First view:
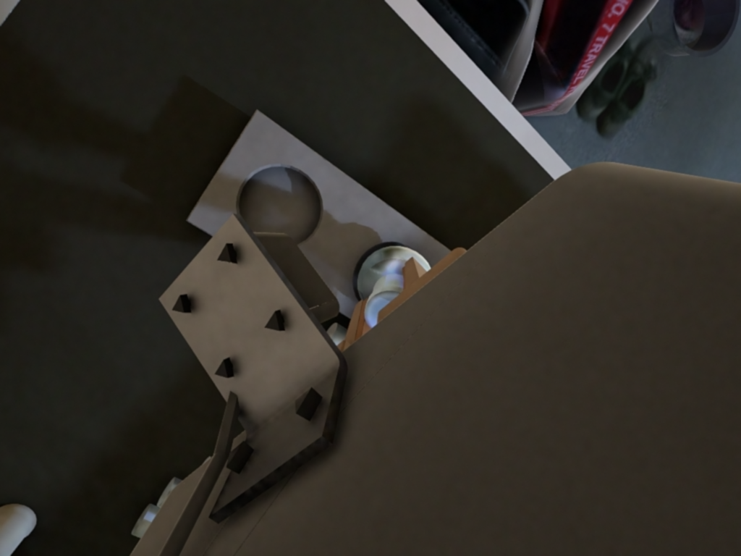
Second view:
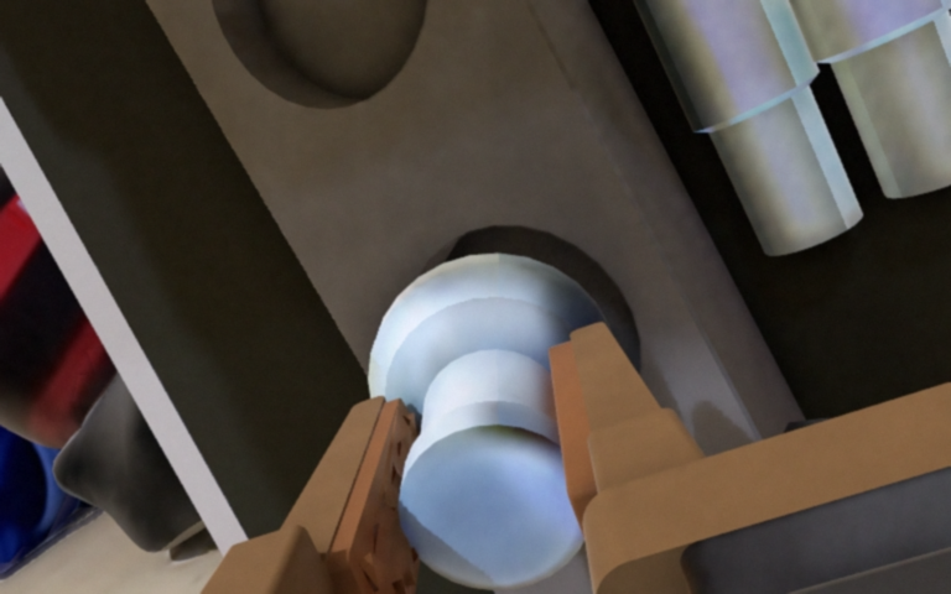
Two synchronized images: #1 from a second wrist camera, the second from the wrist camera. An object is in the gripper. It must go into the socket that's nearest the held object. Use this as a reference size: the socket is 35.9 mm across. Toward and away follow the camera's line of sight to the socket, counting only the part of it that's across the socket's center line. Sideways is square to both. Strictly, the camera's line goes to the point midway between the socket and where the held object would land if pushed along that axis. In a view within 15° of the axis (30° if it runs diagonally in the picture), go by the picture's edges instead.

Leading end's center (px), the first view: [395, 282]
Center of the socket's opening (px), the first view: [390, 279]
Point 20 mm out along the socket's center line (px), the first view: [403, 288]
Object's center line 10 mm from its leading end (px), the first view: [394, 290]
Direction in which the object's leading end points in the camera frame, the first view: [0.12, -0.35, 0.93]
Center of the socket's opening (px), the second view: [517, 344]
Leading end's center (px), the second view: [494, 370]
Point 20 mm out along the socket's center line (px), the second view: [462, 406]
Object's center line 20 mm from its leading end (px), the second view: [494, 444]
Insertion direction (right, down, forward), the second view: [0.39, -0.34, 0.86]
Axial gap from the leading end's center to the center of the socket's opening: 8 mm
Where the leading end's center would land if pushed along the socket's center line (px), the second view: [515, 346]
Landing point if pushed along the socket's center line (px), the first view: [390, 278]
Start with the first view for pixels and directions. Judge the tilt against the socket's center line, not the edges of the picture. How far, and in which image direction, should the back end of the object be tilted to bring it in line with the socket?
19° to the right
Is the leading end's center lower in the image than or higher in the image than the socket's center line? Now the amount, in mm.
0 mm
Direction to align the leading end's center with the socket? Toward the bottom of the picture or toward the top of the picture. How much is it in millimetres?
0 mm
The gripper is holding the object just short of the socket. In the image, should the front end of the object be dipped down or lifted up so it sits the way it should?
down
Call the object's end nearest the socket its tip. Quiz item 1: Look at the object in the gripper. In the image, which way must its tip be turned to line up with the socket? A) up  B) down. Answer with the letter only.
B
